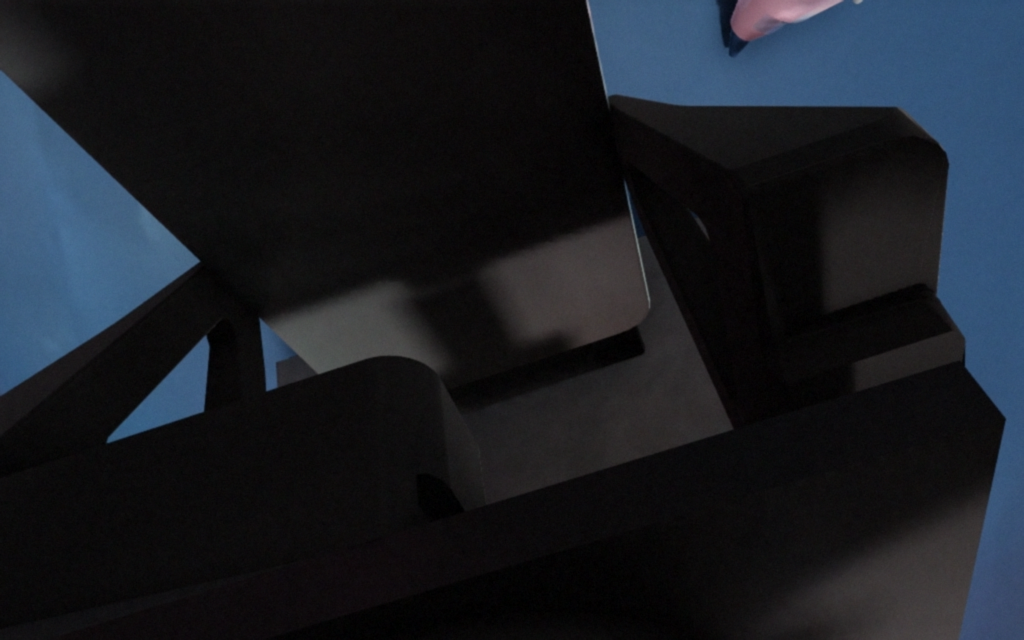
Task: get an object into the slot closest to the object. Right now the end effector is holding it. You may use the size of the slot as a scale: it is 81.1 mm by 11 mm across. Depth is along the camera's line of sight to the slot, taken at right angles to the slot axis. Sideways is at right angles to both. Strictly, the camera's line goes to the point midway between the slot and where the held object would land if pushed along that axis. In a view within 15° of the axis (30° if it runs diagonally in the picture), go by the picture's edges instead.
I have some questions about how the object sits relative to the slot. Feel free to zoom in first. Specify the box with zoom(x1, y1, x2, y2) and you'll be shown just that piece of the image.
zoom(170, 0, 760, 590)
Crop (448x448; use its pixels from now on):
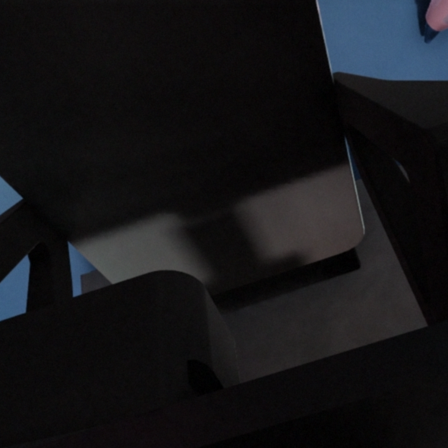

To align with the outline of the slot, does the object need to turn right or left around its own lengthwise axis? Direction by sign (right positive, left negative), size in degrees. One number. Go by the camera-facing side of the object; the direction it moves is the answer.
1

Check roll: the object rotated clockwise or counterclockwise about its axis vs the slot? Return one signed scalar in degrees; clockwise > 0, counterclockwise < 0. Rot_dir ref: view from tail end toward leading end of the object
1

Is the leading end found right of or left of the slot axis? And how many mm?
right, 4.7 mm

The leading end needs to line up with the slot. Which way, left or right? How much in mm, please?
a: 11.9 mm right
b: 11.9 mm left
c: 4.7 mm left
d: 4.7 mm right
c

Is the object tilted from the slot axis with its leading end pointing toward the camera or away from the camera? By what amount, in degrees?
away, 1°

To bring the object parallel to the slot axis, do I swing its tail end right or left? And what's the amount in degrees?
0°

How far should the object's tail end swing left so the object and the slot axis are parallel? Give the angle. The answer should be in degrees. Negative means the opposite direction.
0

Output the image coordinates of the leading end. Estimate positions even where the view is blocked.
[252, 271]

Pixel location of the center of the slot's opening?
[248, 291]

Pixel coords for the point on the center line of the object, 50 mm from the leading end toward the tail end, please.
[204, 188]

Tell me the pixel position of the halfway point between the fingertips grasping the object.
[189, 155]

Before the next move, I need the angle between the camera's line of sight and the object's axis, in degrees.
31°

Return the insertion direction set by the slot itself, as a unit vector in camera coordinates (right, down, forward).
[0.25, 0.50, 0.83]

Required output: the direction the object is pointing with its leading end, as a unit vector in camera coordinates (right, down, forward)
[0.25, 0.49, 0.83]

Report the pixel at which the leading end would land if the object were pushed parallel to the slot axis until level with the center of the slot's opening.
[260, 285]

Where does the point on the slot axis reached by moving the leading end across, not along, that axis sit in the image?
[240, 277]
